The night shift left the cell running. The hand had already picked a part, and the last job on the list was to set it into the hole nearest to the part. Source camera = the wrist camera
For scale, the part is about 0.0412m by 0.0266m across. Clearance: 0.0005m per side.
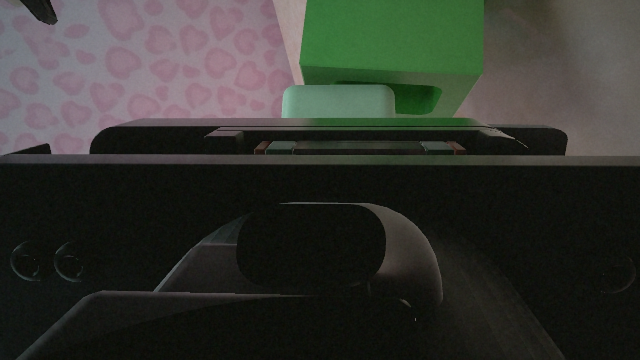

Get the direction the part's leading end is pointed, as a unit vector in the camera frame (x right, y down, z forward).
[0.03, -0.94, 0.33]
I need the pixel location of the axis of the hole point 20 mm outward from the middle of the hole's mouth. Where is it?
(380, 146)
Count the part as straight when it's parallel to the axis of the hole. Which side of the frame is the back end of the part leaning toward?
Right
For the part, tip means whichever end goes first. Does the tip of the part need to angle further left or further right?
Further right
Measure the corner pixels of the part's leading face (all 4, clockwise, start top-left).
(283, 82), (394, 81), (386, 116), (291, 116)
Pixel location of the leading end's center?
(338, 100)
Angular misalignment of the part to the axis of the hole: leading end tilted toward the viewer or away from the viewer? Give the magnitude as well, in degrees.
away, 6°
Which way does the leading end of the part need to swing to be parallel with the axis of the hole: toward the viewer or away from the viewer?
toward
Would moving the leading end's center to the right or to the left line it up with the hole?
right
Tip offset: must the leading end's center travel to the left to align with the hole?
no
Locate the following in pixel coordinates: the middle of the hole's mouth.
(383, 99)
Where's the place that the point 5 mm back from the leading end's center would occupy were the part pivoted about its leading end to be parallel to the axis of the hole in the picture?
(337, 112)
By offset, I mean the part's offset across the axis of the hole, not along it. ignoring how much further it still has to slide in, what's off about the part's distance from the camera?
it's too close
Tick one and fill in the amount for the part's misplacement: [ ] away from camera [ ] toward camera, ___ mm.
Toward camera, 4.2 mm
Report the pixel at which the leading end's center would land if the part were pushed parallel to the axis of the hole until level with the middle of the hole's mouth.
(339, 91)
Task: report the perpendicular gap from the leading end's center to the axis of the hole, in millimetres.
18.1 mm
